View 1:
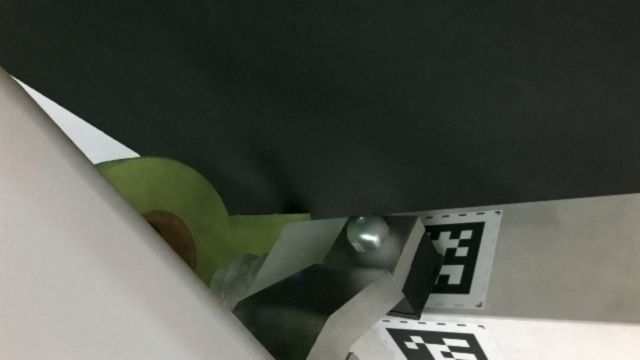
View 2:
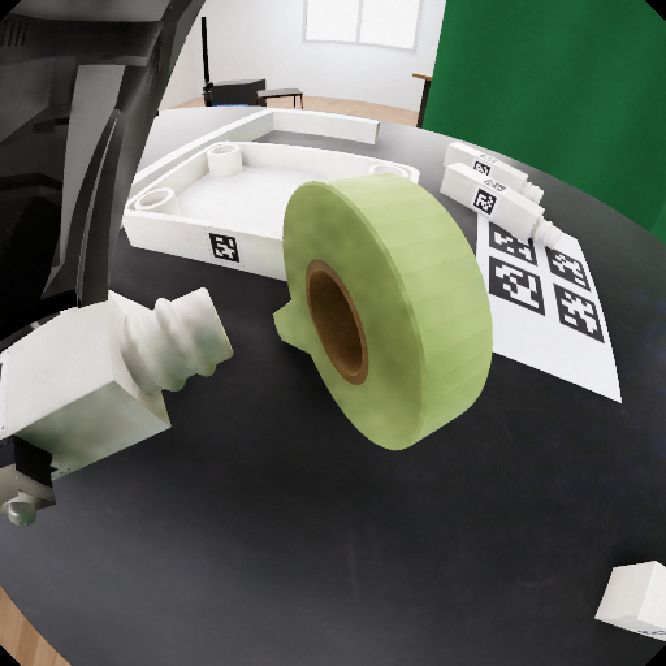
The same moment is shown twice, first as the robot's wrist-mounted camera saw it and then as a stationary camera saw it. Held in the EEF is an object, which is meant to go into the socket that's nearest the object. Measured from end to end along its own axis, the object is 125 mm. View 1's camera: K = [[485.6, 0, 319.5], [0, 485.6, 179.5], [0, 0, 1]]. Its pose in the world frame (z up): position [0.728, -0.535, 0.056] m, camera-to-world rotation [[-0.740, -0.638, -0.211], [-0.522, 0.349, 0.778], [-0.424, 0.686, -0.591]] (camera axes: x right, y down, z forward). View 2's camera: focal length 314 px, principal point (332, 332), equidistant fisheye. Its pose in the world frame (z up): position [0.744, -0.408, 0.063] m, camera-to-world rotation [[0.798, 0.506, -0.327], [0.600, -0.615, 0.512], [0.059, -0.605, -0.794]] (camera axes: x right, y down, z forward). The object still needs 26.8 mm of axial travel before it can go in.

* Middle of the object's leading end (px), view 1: (231, 291)
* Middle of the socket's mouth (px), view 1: (157, 260)
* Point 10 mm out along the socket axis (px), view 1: (174, 261)
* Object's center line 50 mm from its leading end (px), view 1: (360, 295)
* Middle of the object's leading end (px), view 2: (219, 321)
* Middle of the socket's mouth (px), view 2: (332, 323)
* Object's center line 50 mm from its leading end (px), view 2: (71, 394)
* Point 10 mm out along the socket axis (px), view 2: (297, 337)
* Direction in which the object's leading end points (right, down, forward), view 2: [0.87, -0.41, 0.29]
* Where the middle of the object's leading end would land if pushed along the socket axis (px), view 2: (310, 290)
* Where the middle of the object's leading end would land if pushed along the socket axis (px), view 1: (181, 284)
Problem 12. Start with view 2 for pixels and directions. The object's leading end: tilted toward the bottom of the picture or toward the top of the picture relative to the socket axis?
Up
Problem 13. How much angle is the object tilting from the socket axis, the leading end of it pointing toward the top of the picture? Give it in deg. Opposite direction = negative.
+4
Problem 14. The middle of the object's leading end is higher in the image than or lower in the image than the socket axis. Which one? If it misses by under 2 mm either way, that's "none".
Higher
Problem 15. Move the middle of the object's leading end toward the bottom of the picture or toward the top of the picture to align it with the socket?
Down
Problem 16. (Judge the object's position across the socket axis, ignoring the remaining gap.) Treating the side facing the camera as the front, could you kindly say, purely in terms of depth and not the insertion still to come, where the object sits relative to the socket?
Behind it
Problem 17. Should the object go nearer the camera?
Yes
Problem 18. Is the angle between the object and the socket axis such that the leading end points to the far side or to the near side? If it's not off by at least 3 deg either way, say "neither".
neither
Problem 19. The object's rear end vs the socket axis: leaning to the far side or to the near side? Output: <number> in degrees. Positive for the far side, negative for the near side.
+1
